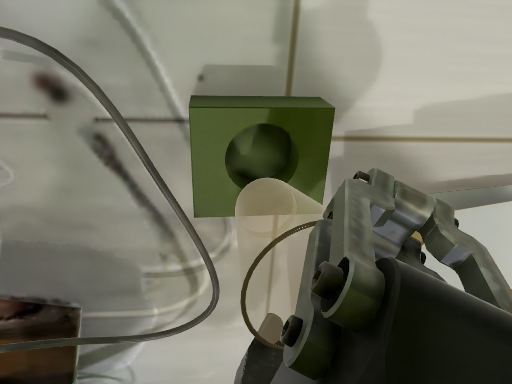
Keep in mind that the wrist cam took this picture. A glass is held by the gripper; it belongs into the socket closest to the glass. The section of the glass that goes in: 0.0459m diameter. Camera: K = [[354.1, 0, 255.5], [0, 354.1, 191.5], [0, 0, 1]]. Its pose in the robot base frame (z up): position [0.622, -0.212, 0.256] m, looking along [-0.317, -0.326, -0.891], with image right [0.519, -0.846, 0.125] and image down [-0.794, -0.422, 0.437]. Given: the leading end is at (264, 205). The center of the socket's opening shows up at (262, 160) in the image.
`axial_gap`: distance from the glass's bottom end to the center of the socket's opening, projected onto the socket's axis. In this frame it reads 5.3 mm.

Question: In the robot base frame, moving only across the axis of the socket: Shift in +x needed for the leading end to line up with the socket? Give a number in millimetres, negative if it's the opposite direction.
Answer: 25.1
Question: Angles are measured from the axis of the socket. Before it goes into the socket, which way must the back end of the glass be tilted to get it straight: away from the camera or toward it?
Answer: The back end must be tilted 3° away from the camera.
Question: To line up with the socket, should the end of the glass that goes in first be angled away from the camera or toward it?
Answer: toward
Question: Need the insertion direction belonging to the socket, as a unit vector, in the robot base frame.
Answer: [0.00, 0.00, -1.00]
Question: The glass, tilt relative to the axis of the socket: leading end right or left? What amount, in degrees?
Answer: left, 7°
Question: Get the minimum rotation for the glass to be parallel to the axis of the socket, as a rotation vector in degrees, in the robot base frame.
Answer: [-2, -7, 0]
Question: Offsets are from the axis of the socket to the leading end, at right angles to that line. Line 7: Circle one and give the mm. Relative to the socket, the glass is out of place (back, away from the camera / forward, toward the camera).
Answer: Back, away from the camera, 29.1 mm
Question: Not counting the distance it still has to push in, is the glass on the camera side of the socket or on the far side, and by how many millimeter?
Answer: On the far side, 29.1 mm.
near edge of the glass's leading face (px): (255, 179)
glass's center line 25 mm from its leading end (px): (275, 222)
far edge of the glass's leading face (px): (273, 230)
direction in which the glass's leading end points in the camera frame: [-0.22, -0.35, 0.91]
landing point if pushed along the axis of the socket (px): (263, 202)
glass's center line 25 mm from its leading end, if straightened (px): (271, 225)
